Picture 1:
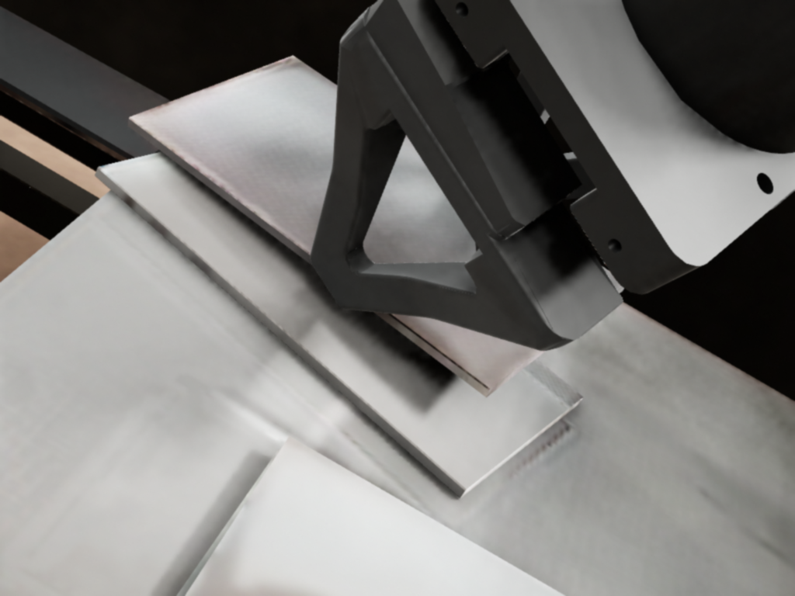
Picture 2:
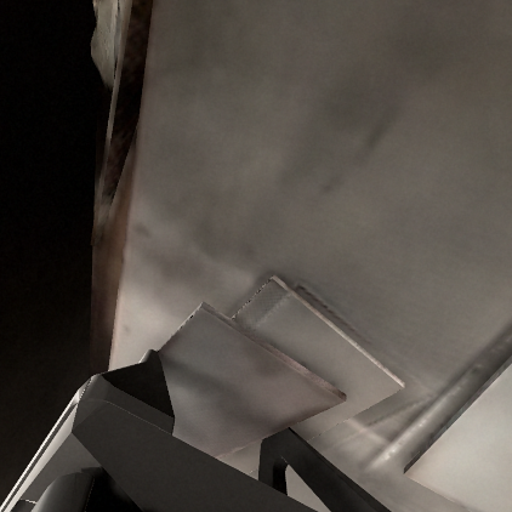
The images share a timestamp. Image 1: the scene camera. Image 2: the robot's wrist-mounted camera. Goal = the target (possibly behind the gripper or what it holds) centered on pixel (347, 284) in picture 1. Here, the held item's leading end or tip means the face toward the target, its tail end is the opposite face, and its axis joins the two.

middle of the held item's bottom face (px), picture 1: x=375, y=208
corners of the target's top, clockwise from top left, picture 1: x=96, y=166, x=257, y=128, x=585, y=397, x=466, y=491
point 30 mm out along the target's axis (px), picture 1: x=401, y=185
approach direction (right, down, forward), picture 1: [-0.43, 0.74, 0.51]
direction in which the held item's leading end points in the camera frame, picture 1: [-0.25, 0.73, 0.63]
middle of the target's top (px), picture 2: x=249, y=398
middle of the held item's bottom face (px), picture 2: x=199, y=403
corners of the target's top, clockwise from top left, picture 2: x=271, y=276, x=406, y=388, x=234, y=482, x=145, y=405
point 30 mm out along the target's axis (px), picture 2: x=223, y=456
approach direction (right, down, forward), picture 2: [0.41, -0.43, 0.80]
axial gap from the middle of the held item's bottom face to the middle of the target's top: 1.18 cm
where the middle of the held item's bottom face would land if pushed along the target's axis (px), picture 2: x=210, y=384
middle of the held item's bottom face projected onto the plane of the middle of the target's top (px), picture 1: x=356, y=245
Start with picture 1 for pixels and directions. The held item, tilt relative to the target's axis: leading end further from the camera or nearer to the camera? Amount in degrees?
9° further
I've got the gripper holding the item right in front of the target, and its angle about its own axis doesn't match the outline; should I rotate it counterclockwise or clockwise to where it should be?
Rotate it 2° counterclockwise.
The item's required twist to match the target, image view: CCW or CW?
CCW
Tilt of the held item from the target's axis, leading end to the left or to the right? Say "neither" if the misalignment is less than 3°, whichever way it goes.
right
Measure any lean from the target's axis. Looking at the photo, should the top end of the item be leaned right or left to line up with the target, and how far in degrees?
Right, 9°
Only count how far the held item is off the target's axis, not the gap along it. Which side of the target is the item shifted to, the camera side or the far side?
The far side, 18.8 mm.
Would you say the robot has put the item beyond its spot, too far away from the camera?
Yes
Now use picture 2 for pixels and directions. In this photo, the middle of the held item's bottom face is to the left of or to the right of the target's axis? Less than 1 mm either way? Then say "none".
left
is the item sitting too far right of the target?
no
